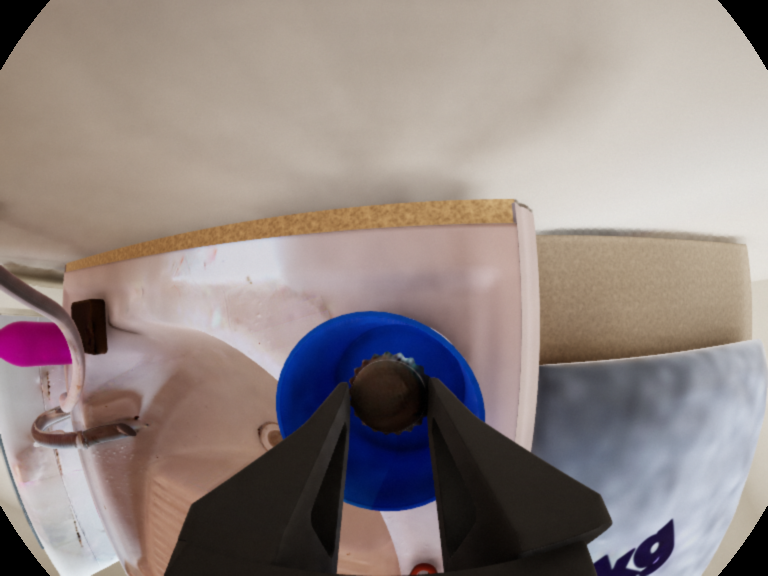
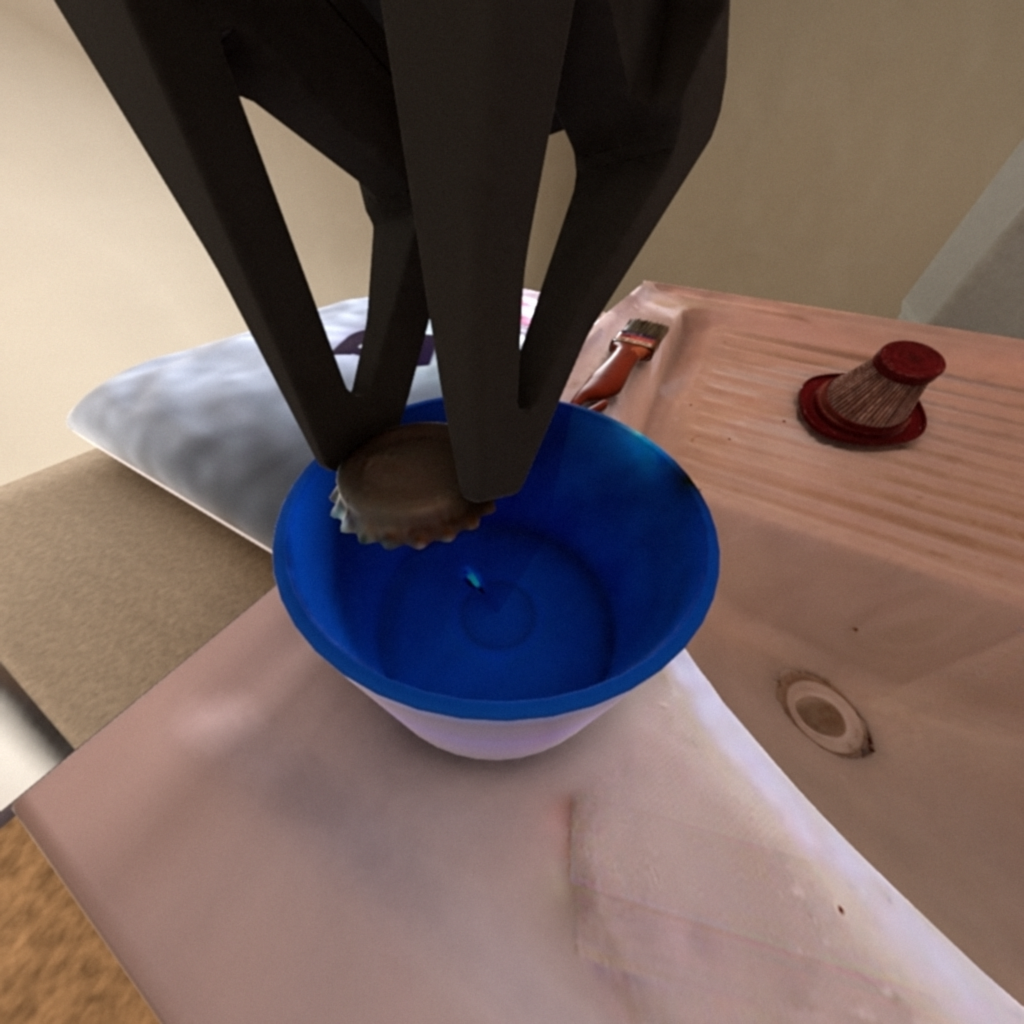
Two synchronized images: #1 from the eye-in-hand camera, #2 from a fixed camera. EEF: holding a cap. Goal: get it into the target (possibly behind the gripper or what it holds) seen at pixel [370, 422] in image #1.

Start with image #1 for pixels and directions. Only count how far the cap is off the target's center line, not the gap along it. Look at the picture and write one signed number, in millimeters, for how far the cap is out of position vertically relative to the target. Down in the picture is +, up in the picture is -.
-15 mm
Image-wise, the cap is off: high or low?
High
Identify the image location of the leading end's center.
(389, 394)
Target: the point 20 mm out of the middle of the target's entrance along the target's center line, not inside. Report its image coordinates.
(355, 439)
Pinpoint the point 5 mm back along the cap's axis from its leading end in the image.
(387, 397)
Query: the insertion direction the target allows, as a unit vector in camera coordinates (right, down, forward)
[0.23, 0.08, 0.97]
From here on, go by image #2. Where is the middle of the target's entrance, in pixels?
(502, 488)
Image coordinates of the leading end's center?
(420, 482)
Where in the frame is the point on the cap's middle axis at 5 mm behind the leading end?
(415, 462)
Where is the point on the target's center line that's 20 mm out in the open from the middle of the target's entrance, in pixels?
(505, 410)
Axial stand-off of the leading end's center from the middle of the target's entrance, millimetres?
9 mm
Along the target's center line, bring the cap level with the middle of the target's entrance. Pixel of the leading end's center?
(426, 513)
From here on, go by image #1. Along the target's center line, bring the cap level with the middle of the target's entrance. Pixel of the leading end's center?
(394, 389)
